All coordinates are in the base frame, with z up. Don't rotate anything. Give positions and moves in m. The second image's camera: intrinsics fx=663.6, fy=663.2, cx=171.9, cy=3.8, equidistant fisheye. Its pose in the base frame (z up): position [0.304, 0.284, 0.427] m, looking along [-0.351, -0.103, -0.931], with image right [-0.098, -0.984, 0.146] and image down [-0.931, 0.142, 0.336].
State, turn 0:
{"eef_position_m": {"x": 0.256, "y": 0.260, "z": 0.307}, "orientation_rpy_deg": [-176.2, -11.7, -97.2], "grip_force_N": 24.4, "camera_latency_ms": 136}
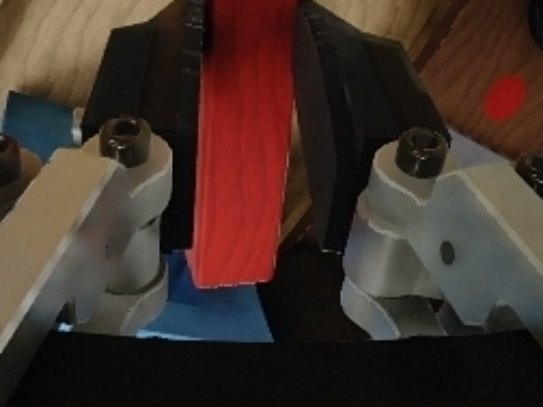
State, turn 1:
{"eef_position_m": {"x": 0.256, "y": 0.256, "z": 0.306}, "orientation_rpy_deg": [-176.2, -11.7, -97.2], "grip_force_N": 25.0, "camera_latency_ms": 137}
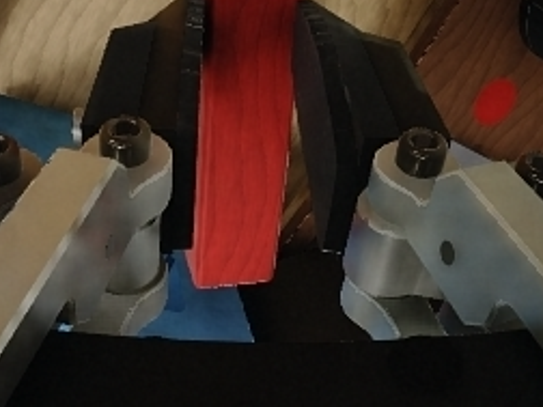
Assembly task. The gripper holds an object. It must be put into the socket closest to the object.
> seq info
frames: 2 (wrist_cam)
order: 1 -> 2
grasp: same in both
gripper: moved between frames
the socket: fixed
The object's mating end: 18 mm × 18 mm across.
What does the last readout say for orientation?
[-176.2, -11.7, -97.2]
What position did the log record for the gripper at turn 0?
{"x": 0.256, "y": 0.260, "z": 0.307}
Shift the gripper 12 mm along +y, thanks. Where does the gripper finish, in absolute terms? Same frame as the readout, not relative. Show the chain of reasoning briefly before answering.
Now at {"x": 0.256, "y": 0.256, "z": 0.306}
Move by {"x": 0.000, "y": 0.012, "z": 0.000}
x: 0.256 + 0.000 = 0.256
y: 0.256 + 0.012 = 0.268
z: 0.306 + 0.000 = 0.306
Answer: {"x": 0.256, "y": 0.268, "z": 0.306}
